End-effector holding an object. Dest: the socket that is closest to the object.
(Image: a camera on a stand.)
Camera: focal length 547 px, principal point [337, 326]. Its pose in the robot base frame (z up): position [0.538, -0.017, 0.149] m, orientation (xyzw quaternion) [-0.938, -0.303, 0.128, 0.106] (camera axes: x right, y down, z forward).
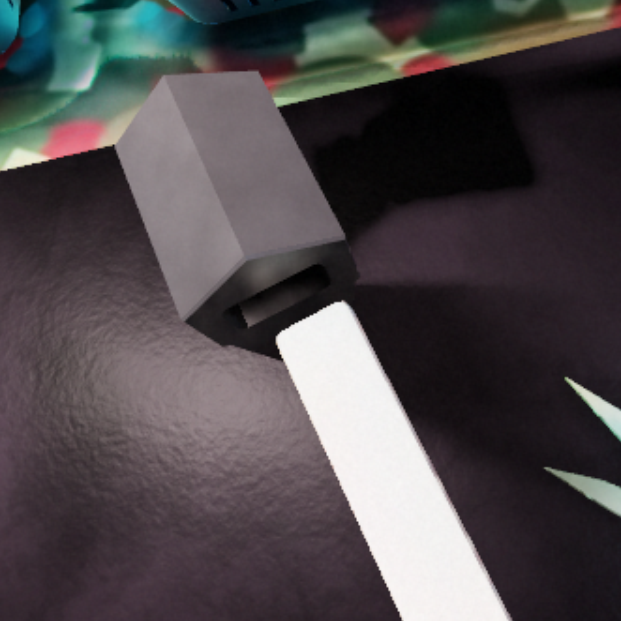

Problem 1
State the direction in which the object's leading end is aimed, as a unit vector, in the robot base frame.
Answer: [-0.89, 0.46, 0.05]

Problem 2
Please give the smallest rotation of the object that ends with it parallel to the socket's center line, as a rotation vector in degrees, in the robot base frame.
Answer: [-1, -3, 0]

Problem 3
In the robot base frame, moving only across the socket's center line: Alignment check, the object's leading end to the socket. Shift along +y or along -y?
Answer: -y

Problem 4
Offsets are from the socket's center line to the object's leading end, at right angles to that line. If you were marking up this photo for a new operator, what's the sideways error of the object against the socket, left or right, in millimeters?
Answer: Right, 3.1 mm

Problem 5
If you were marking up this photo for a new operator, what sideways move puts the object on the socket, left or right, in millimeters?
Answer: Left, 3.1 mm

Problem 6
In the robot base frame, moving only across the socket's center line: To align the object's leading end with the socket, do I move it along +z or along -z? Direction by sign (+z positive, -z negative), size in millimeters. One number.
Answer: -0.8

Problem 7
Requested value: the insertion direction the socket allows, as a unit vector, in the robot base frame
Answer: [-0.89, 0.47, 0.00]

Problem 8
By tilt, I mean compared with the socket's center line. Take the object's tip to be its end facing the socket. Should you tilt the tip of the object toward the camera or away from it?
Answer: away

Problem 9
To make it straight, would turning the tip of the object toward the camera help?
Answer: No

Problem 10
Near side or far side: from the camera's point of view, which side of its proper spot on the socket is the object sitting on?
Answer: Near side
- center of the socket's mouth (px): [278, 298]
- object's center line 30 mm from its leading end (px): [407, 516]
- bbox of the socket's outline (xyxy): [217, 260, 333, 331]
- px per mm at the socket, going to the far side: 2.8
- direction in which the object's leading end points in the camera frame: [-0.43, -0.86, 0.28]
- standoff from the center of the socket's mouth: 5.7 mm
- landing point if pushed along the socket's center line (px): [296, 286]
